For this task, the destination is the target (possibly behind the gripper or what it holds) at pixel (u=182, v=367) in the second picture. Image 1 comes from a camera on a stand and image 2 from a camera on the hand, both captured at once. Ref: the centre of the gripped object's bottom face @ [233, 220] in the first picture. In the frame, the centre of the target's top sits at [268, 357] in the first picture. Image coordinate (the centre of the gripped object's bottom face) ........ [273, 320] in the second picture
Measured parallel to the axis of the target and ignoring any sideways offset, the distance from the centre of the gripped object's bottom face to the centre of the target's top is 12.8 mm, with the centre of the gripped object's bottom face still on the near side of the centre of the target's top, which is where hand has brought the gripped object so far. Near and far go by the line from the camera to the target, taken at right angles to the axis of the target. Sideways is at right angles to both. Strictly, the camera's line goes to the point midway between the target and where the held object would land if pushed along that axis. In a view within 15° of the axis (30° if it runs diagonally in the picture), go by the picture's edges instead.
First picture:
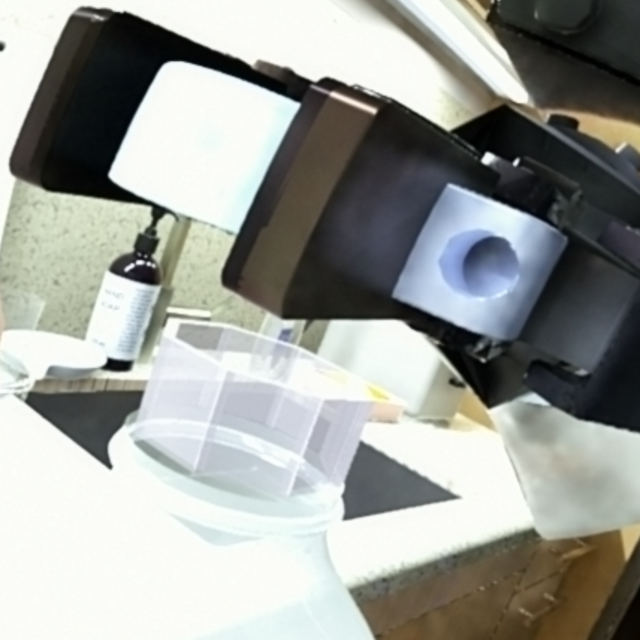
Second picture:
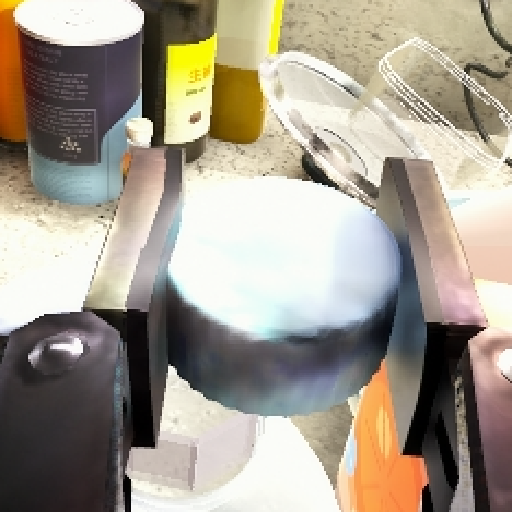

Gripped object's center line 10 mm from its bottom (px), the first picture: [270, 143]
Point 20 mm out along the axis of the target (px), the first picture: [337, 191]
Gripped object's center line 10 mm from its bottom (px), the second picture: [277, 268]
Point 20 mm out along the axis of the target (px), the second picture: [189, 271]
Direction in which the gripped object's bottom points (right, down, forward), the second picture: [-0.05, 0.83, 0.56]
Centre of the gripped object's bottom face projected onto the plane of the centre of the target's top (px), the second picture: [263, 379]
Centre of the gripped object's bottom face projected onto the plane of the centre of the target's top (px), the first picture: [194, 321]
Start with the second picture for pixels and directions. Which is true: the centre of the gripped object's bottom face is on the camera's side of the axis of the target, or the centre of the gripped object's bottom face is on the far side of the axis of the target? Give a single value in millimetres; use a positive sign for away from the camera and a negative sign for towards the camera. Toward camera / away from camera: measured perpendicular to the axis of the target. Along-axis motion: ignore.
-0.4
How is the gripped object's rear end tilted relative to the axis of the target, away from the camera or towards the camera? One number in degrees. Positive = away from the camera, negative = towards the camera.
0
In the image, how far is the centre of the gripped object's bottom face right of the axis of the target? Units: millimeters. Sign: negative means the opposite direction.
12.3
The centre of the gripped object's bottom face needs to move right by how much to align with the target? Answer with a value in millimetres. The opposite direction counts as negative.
-12.3
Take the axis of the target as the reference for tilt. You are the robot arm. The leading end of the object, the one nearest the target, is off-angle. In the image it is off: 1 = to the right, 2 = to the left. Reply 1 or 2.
1
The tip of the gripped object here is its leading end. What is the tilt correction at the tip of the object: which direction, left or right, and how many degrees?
Left, 3°
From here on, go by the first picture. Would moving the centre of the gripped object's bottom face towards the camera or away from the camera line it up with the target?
Towards
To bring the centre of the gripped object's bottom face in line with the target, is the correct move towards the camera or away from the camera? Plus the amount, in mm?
Towards, 7.3 mm
